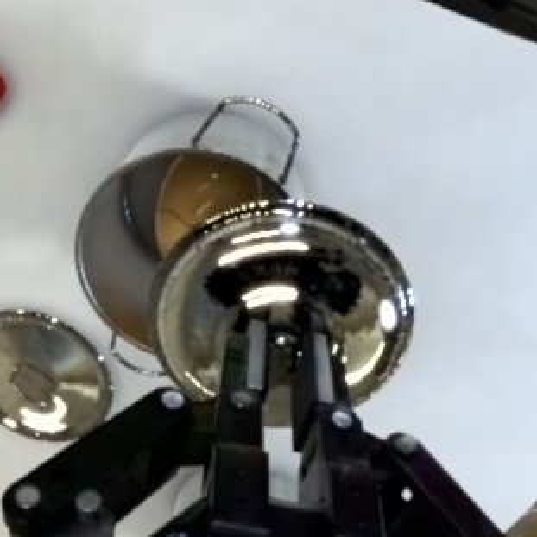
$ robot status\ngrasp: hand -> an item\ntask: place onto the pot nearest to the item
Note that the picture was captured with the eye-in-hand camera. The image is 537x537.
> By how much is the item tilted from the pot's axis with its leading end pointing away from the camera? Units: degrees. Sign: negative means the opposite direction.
1
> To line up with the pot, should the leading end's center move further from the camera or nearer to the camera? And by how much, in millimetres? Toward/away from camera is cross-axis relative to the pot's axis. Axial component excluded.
nearer, 3.7 mm
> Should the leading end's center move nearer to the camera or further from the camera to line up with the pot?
nearer
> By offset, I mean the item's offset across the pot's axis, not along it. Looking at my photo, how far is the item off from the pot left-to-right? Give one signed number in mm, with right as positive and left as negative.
+35.7 mm
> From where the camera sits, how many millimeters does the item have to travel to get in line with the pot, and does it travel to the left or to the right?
35.7 mm, to the left
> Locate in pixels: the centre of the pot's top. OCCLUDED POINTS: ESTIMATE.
(191, 265)
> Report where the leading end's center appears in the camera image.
(280, 326)
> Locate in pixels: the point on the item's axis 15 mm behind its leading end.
(280, 350)
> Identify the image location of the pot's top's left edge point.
(73, 251)
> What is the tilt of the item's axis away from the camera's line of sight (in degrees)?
33 degrees
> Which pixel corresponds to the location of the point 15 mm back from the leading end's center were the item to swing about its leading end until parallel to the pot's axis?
(280, 351)
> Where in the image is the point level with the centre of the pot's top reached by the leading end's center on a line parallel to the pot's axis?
(280, 286)
